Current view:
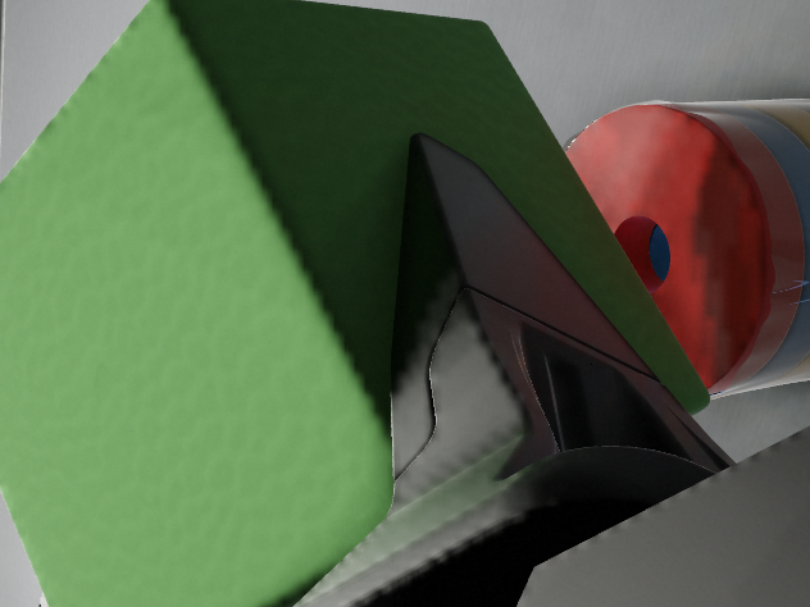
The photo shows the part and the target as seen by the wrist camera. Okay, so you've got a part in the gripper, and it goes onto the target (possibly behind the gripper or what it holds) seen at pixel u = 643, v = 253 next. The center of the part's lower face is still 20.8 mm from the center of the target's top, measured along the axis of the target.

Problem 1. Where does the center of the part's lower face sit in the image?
x=440, y=315
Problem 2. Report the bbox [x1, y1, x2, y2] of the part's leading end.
[233, 16, 719, 579]
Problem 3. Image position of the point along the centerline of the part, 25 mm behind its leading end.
x=330, y=336
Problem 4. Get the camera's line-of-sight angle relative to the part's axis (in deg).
36
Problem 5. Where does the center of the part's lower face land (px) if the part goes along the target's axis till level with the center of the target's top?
x=546, y=300
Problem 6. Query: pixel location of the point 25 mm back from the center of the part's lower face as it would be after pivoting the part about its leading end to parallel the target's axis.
x=294, y=335
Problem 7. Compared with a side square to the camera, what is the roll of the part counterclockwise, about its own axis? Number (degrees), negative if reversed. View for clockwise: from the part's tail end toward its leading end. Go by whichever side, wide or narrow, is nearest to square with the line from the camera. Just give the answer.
21
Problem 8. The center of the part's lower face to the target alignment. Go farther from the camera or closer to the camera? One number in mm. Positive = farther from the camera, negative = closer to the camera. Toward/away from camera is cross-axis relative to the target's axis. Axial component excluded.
-21.0
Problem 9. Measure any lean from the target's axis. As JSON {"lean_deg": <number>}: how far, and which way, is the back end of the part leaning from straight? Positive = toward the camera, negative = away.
{"lean_deg": 17}
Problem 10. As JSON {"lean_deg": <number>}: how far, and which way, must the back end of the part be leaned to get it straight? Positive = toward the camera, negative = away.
{"lean_deg": -17}
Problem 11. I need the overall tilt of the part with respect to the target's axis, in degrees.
17
